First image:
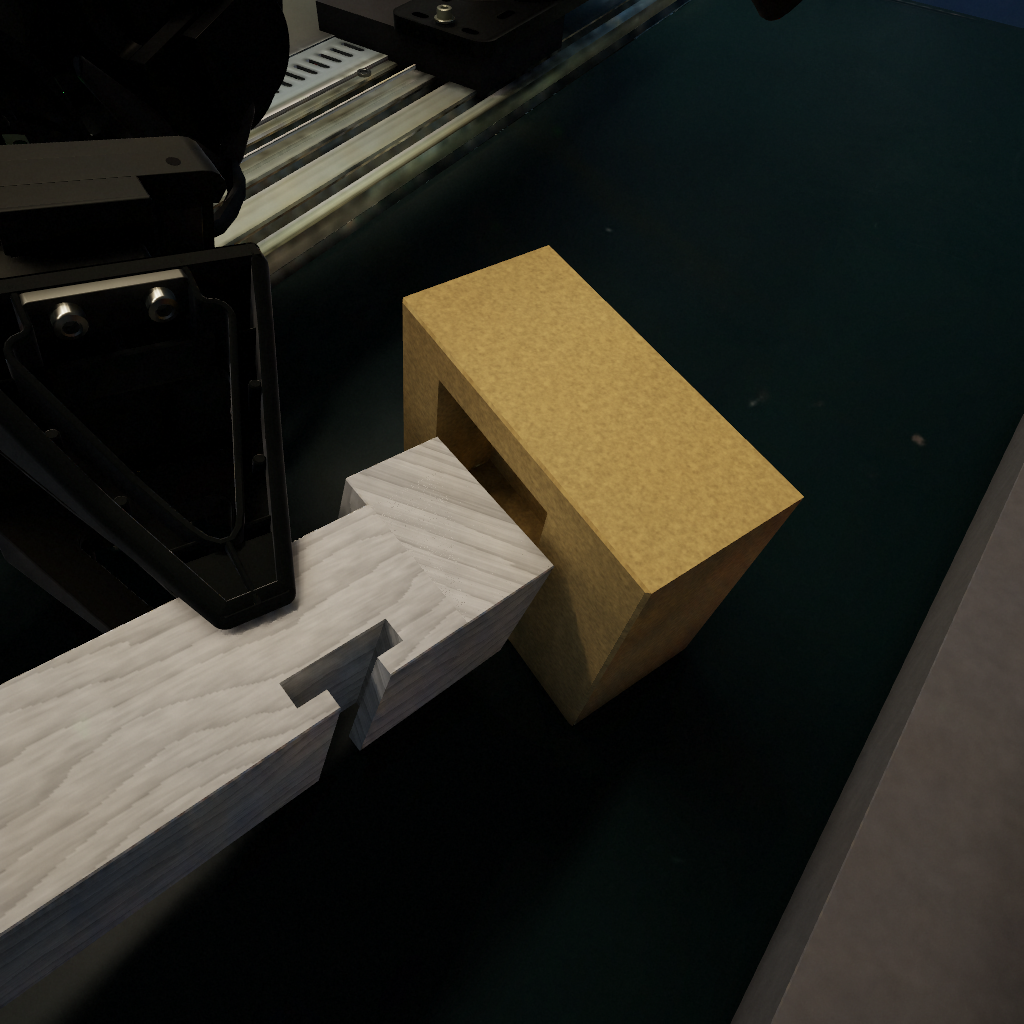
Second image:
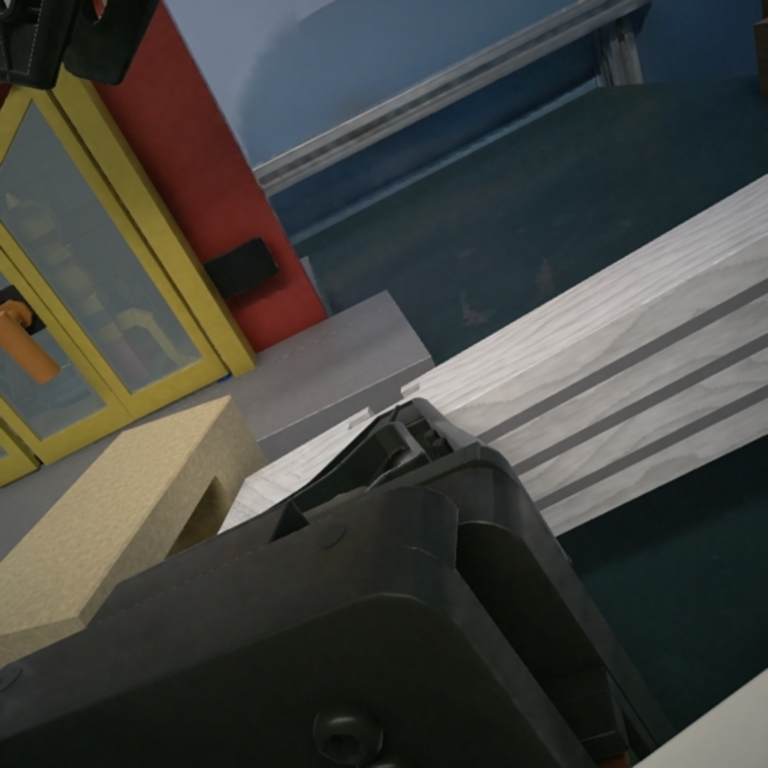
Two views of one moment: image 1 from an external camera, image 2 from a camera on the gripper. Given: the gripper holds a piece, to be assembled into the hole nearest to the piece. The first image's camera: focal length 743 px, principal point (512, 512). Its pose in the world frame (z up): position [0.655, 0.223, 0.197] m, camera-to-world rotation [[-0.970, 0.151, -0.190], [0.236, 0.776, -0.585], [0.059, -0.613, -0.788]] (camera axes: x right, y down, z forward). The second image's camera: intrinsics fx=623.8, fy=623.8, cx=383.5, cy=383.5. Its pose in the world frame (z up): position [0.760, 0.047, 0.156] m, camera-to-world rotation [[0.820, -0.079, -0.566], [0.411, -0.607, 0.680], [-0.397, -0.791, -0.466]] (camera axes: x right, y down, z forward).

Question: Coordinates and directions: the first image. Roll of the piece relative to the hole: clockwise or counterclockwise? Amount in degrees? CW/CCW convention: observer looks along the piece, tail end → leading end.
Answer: 4° clockwise
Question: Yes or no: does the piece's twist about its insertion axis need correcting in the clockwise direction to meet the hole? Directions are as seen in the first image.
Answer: No
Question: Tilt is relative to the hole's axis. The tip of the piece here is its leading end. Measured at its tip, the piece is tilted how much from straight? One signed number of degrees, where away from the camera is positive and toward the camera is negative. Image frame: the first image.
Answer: +12°
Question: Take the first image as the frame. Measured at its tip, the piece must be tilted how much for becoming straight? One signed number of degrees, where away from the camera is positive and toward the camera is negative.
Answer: -12°
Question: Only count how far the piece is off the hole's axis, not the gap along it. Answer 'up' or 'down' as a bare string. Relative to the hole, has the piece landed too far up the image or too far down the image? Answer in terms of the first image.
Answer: down
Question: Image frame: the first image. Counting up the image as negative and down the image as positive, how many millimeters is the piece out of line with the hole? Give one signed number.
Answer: +9.9 mm
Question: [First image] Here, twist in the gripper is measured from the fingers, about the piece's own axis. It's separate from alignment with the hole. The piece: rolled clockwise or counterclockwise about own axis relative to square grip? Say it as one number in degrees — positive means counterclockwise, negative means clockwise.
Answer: -1
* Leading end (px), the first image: (470, 548)
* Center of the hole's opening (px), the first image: (482, 497)
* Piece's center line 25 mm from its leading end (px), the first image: (389, 596)
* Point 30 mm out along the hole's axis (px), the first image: (375, 551)
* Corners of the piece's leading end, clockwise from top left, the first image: (437, 435), (555, 565), (500, 649), (404, 535)
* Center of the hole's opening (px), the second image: (226, 587)
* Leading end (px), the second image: (272, 571)
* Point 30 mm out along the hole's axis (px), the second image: (326, 563)
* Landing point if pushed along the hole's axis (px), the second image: (246, 578)
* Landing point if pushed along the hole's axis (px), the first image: (499, 533)
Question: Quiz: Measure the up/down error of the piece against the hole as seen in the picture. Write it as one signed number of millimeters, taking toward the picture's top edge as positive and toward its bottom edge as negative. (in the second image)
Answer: +1.2 mm
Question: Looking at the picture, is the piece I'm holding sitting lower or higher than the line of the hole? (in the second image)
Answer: higher
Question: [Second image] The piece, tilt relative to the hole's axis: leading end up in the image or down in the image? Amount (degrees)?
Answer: 12° down
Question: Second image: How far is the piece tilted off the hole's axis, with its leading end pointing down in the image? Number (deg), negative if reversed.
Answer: 12
